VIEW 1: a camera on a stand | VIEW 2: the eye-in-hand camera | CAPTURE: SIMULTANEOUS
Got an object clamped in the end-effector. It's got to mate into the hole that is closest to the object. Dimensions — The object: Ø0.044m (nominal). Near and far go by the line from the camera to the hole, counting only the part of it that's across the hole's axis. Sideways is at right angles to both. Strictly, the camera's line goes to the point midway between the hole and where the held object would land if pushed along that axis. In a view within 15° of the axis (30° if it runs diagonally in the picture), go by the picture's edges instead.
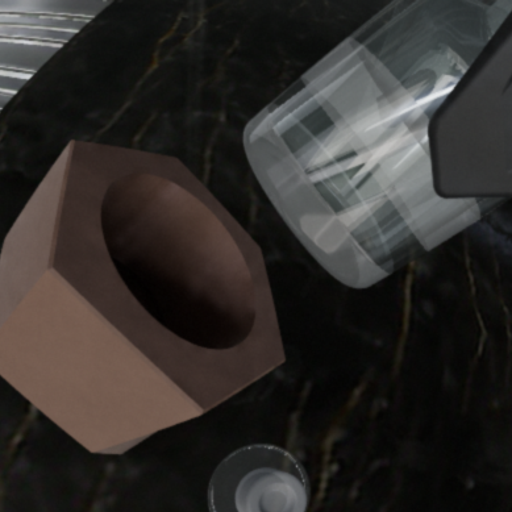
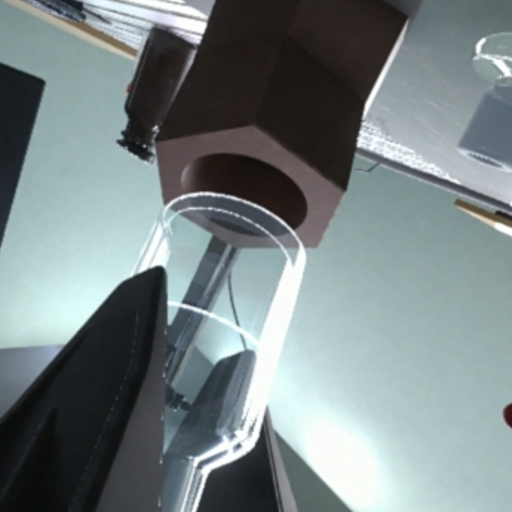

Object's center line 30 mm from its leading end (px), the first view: [414, 127]
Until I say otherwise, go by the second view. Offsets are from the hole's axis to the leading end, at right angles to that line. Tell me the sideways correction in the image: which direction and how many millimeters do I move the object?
Left, 1.0 mm
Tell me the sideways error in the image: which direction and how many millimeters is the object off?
Right, 1.0 mm
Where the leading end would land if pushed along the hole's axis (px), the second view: [254, 174]
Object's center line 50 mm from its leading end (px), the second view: [171, 404]
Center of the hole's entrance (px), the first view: [188, 253]
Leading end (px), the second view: [233, 237]
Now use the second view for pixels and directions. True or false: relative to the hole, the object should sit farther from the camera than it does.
True
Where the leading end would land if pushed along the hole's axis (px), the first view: [228, 259]
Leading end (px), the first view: [305, 206]
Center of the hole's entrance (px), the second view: [242, 199]
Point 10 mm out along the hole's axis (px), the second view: [234, 223]
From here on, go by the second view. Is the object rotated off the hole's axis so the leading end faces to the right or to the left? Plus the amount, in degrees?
Right, 1°
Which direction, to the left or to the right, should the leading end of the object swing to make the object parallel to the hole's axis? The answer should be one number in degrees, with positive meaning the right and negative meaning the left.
-1
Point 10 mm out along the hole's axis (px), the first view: [220, 228]
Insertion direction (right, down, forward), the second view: [0.29, -0.86, 0.42]
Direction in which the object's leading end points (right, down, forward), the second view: [0.31, -0.85, 0.42]
